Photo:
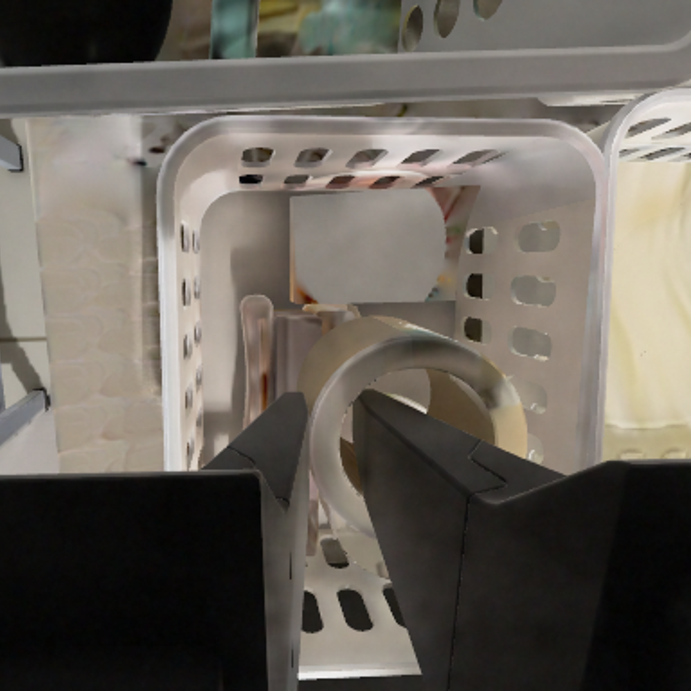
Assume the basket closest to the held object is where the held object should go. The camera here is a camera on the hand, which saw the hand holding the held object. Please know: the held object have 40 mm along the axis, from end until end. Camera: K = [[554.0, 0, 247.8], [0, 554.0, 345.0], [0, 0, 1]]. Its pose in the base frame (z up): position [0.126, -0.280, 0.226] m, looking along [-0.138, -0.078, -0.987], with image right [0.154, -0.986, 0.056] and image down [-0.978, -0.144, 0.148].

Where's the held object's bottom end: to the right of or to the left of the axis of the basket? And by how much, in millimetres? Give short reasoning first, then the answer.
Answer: Leading end at (374, 394), basket at (383, 419)
Gap along the axis ≈ 13.1 mm
Pushed straight in, it lands at (361, 383)
Its miss has a component of 23.5 px left
Scale that way ≈ 3.54 px/mm
Offset = 23.5 / 3.54 = 6.6 mm
=> 6.6 mm left

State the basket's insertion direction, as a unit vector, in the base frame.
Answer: [0.00, 0.00, -1.00]

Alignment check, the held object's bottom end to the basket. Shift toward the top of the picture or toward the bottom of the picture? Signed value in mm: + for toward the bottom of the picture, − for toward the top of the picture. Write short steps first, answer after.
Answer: Leading end at (374, 394), basket at (383, 419)
Gap along the axis ≈ 13.1 mm
Pushed straight in, it lands at (361, 383)
Its miss has a component of 36.6 px toward the top of the picture
Scale that way ≈ 3.5 px/mm
Offset = 36.6 / 3.5 = 10.5 mm
=> 10.5

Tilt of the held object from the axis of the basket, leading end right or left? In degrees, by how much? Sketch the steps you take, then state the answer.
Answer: Leading end at (374, 394)
10 mm back along its center line: (382, 403)
If it were straight, that would be at (386, 404)
The difference has a component of 3.8 px left
At about 4.18 px/mm, that's 3.8 / 4.18 = 0.9 mm
Its rear end leans asin(0.9 / 10) = 5° that way, so its leading end points right
=> 5° right

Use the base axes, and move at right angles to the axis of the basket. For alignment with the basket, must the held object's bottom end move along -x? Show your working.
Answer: Move right ≈ 6.6 mm, along [0.15, -0.99, 0.00]
Move toward the bottom of the picture ≈ 10.5 mm, along [-0.99, -0.15, 0.00]
x: 6.6 × 0.15 + 10.5 × -0.99 = -9.4 mm
=> yes

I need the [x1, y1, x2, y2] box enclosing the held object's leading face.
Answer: [296, 315, 453, 469]

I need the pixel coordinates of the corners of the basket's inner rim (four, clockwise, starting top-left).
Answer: (170, 130), (606, 135), (560, 658), (182, 674)

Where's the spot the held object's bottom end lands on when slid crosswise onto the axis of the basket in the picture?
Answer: (398, 433)
